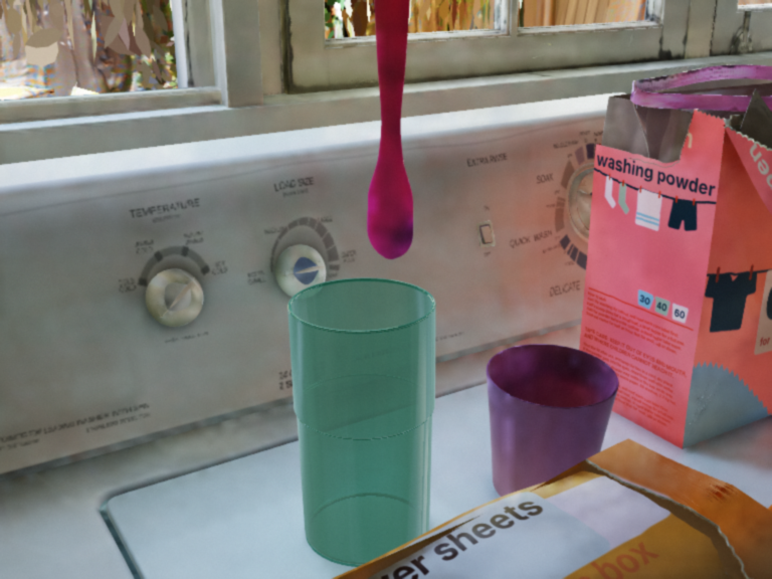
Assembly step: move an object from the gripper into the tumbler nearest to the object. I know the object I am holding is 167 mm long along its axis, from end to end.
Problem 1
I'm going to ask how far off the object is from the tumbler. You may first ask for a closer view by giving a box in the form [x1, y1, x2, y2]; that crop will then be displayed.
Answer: [160, 60, 470, 370]
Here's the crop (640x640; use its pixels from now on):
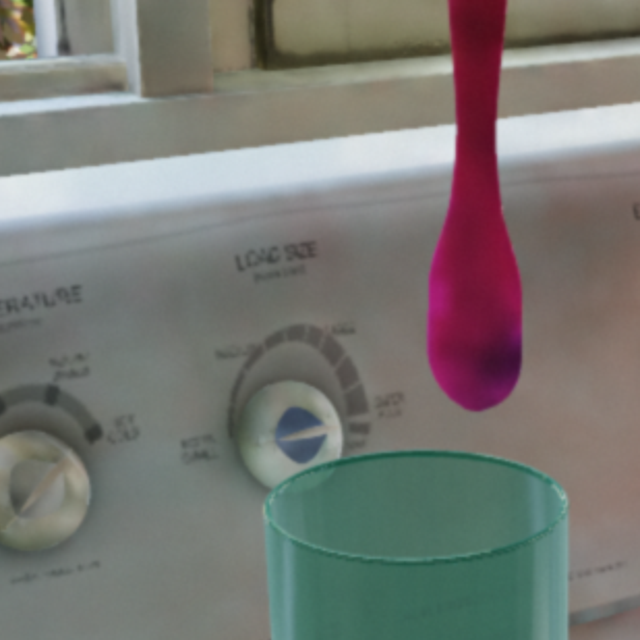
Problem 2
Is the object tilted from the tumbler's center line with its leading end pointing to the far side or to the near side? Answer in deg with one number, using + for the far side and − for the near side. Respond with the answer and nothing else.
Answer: 0
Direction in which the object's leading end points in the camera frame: [0.00, 0.94, 0.35]
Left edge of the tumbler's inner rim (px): (271, 504)
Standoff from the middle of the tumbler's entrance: 11.4 mm
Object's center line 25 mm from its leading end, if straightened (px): (473, 320)
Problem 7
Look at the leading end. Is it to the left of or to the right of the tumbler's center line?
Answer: Right
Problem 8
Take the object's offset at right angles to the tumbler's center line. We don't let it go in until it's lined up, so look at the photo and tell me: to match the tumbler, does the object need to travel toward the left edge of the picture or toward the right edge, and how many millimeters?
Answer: Toward the left edge, 15.5 mm
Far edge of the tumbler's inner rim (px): (417, 453)
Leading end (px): (473, 409)
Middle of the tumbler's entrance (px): (416, 502)
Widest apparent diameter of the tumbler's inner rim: 289 px
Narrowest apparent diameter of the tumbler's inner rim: 103 px
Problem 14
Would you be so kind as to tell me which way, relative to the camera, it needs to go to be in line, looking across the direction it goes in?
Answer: Toward the camera
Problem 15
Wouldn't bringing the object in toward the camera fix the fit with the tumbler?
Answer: Yes
